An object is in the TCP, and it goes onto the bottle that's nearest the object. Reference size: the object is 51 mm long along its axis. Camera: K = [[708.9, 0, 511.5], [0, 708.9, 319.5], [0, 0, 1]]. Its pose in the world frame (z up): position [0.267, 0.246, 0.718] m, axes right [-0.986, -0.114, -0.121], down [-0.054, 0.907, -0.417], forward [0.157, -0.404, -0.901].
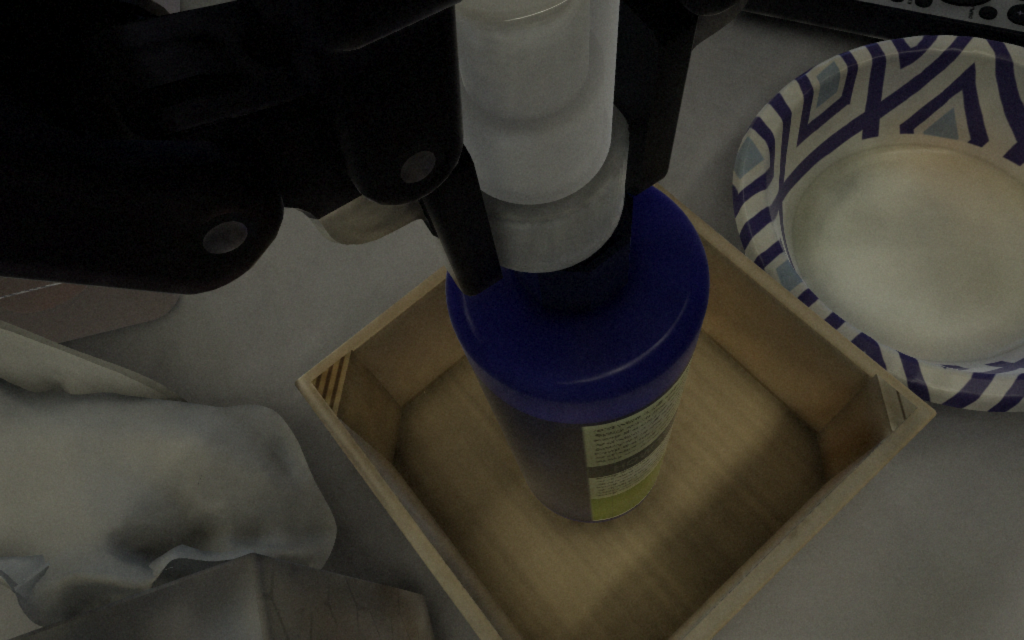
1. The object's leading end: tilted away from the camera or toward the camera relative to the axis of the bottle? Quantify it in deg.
Away, 5°

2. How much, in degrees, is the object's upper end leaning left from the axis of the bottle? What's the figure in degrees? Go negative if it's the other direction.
-1

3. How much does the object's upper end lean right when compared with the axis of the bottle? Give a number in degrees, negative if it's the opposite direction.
1

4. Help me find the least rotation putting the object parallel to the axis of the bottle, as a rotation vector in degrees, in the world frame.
[5, 2, 0]

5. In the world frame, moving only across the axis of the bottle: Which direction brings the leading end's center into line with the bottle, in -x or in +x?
-x

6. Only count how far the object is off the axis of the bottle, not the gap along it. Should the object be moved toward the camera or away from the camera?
toward the camera

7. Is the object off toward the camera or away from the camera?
away from the camera

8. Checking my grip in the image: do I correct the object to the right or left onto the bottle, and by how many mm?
Right, 4.5 mm

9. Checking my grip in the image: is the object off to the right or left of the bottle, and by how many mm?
Left, 4.5 mm

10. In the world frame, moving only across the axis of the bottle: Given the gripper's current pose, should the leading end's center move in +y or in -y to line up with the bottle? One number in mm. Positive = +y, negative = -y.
1.7

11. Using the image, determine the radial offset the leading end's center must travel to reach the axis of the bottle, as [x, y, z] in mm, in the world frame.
[-4.9, 1.7, 0.0]
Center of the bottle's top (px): (569, 217)
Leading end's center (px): (538, 195)
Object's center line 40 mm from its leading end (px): (519, 16)
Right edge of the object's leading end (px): (623, 185)
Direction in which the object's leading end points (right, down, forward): [0.09, 0.33, 0.94]
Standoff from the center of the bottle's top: 3.5 mm
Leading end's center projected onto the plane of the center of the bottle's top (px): (540, 207)
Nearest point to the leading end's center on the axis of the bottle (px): (567, 205)
